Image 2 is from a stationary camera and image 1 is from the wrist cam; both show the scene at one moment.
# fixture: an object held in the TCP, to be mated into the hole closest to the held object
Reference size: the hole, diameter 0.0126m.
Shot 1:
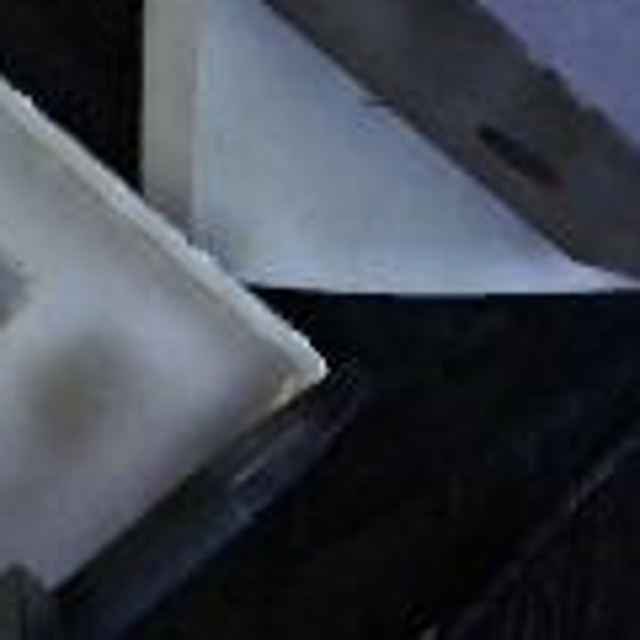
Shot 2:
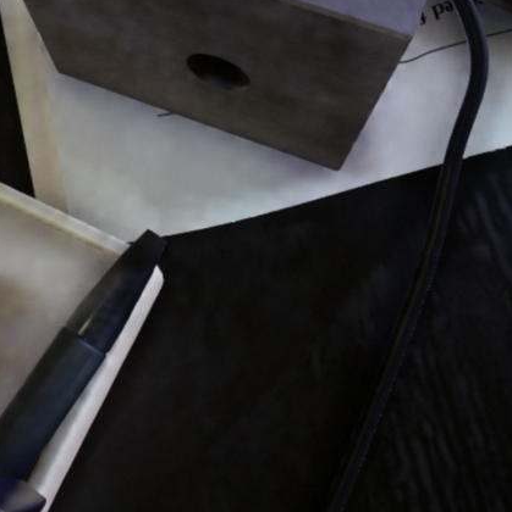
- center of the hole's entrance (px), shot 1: (521, 159)
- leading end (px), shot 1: (365, 373)
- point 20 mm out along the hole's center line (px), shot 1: (422, 292)
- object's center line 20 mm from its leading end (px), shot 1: (239, 479)
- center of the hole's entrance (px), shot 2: (218, 72)
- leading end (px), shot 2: (157, 235)
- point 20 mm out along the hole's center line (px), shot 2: (177, 169)
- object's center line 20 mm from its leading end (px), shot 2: (90, 331)
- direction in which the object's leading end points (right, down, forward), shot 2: [0.56, -0.82, 0.13]
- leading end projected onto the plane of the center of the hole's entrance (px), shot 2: (222, 77)
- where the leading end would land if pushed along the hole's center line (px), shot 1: (521, 163)
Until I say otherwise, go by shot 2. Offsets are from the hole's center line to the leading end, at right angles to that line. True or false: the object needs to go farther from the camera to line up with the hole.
False
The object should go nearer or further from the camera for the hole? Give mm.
Nearer, 1.3 mm.
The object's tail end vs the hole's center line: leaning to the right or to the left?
left
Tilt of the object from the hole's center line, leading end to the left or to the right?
right
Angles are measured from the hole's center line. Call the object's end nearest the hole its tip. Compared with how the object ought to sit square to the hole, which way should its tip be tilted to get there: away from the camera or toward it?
Away from the camera
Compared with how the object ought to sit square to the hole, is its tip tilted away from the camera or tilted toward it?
Toward it
